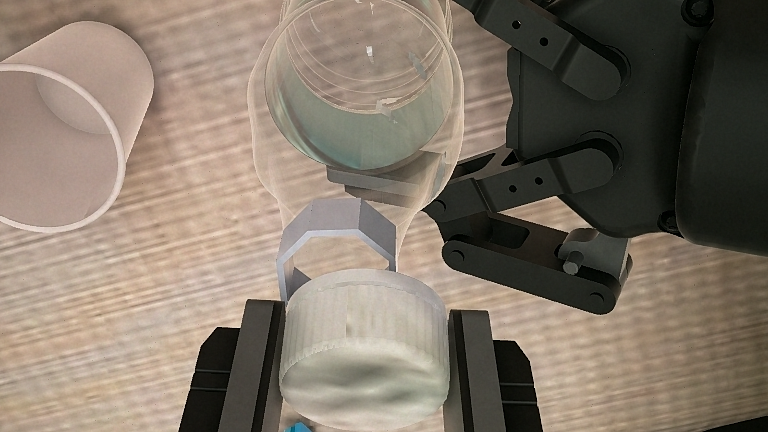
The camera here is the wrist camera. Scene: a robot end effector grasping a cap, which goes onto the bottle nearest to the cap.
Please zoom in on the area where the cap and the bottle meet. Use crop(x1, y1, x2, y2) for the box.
crop(210, 82, 560, 432)
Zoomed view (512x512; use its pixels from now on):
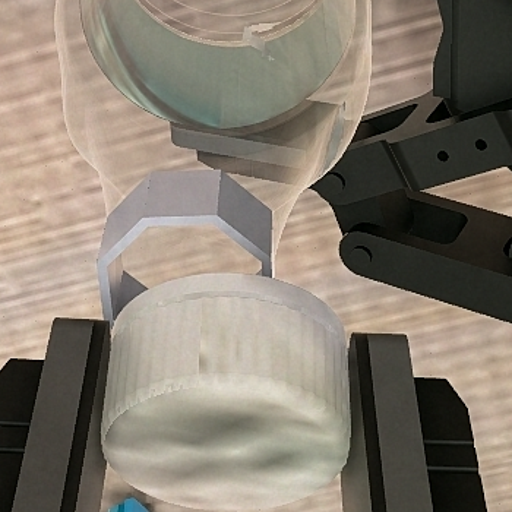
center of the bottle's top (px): (186,291)
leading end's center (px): (229,344)
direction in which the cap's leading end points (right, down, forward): [0.02, -0.75, 0.66]
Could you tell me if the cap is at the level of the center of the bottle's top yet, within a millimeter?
no
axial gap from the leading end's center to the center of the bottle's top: 11.5 mm
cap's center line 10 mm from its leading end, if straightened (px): (226,390)
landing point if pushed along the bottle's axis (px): (231,296)
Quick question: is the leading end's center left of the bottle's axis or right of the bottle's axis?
right
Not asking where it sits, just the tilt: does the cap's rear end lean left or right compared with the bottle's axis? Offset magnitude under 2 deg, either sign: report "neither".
neither
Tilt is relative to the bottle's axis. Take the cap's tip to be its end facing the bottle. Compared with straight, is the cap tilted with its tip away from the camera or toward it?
It's tilted with its tip toward the camera.
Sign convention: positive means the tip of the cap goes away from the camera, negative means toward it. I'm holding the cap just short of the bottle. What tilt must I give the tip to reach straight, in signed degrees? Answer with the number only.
19.2
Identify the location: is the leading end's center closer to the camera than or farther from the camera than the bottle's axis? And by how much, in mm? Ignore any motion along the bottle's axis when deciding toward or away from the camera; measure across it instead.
0.1 mm farther
